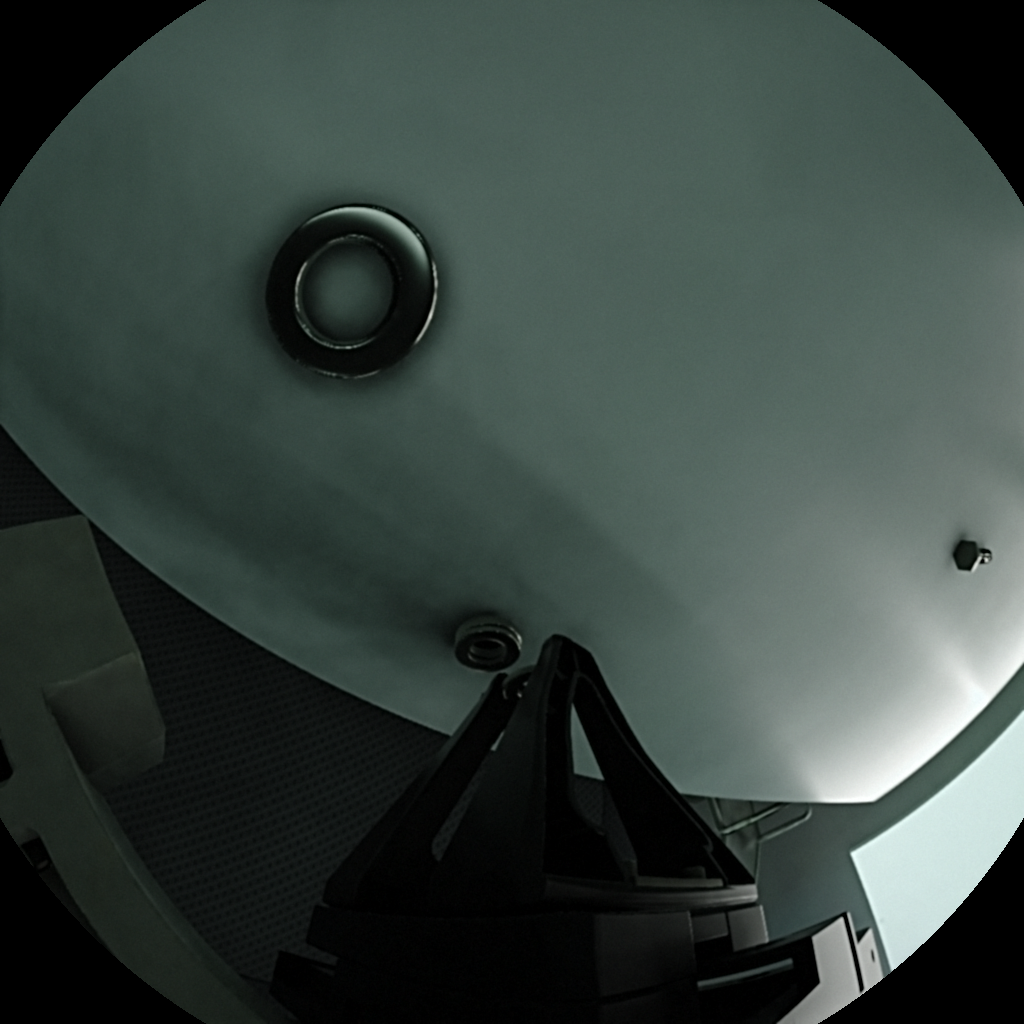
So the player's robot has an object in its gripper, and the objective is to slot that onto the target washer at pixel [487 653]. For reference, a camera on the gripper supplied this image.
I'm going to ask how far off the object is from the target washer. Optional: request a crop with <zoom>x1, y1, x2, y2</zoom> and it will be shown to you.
<zoom>440, 530, 710, 800</zoom>
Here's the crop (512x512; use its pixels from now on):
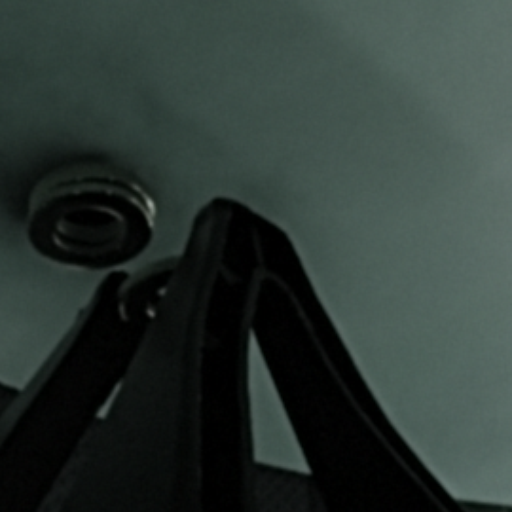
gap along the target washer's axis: 13.2 mm
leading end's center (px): (185, 291)

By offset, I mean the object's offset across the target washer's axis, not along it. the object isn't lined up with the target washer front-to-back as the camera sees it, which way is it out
forward, toward the camera

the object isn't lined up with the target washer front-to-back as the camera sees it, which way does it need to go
back, away from the camera
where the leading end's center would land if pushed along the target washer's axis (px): (176, 222)
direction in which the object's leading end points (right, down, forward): [-0.09, -0.56, 0.82]
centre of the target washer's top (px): (90, 233)

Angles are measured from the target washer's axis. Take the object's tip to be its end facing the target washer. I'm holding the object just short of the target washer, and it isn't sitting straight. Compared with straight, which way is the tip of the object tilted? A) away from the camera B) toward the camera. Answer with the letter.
B

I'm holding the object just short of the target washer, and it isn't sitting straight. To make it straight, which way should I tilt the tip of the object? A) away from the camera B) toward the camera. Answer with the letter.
A
